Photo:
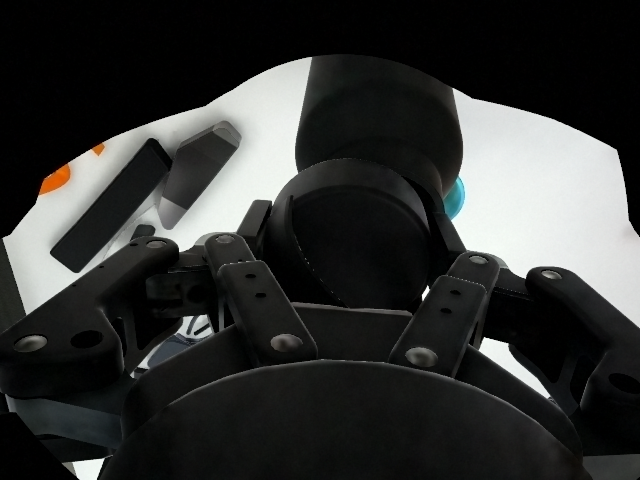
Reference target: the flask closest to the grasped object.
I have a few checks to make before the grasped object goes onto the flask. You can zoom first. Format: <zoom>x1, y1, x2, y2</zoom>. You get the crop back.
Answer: <zoom>210, 50, 580, 420</zoom>
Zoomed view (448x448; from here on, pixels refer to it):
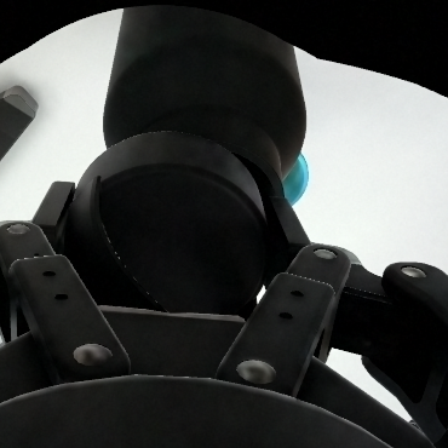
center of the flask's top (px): (202, 205)
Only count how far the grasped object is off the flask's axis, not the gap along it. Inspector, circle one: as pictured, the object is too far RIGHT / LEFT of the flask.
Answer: Left
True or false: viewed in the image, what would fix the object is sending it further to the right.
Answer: True
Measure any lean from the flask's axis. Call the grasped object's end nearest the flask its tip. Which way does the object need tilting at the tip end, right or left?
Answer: Right
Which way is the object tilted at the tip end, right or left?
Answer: Left
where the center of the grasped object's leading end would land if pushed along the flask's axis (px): (167, 201)
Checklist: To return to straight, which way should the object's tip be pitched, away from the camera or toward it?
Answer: The tip should be pitched 13° toward the camera.
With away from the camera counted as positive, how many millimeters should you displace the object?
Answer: 0.9 mm
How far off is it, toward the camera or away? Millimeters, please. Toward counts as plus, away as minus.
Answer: +0.9 mm
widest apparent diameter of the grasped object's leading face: 190 px
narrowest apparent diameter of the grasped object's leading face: 162 px
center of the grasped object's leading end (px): (166, 218)
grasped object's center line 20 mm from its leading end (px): (165, 254)
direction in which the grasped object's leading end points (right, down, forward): [0.06, -0.53, 0.84]
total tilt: 14 degrees
